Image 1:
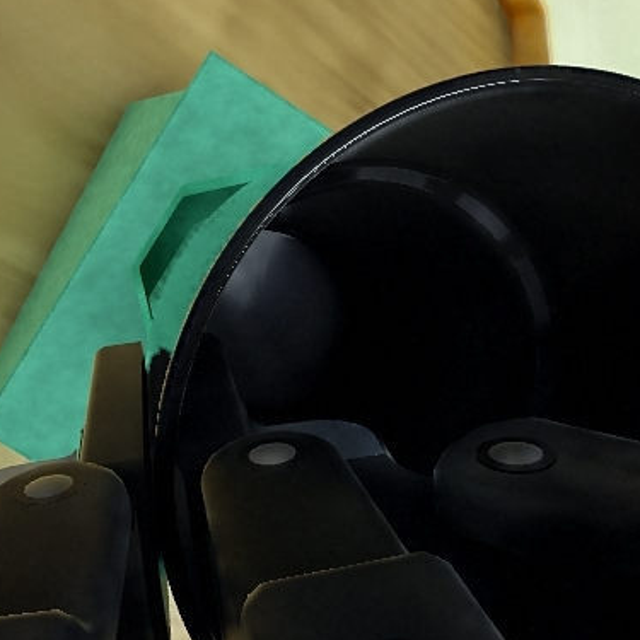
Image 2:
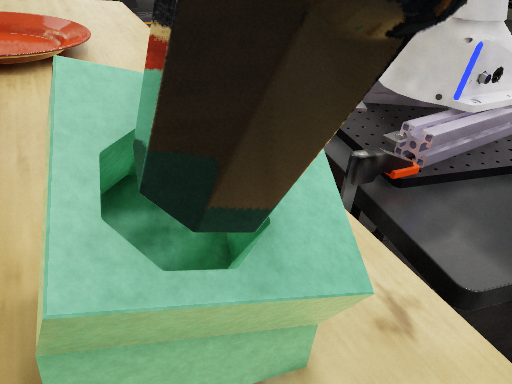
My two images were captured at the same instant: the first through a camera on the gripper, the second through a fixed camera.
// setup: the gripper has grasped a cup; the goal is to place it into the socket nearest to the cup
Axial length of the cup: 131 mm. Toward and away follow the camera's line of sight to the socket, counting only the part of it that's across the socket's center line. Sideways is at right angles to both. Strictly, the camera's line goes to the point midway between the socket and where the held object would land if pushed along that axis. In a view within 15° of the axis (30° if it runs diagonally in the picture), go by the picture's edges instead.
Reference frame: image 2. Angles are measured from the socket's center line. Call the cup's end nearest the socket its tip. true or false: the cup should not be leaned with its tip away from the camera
false

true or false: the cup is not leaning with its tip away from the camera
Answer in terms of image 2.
true

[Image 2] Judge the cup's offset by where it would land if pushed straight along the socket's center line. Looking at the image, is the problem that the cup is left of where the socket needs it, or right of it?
It's right of it.

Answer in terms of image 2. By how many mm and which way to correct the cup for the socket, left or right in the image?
3 mm left

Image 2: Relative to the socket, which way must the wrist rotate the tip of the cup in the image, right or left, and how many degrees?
Left, 6 degrees

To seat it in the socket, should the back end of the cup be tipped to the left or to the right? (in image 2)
right

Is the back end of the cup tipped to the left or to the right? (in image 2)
left

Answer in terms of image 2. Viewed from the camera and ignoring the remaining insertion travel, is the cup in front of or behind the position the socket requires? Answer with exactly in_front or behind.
behind

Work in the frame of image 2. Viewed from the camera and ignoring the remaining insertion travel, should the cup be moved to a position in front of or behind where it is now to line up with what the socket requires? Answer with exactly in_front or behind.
in_front
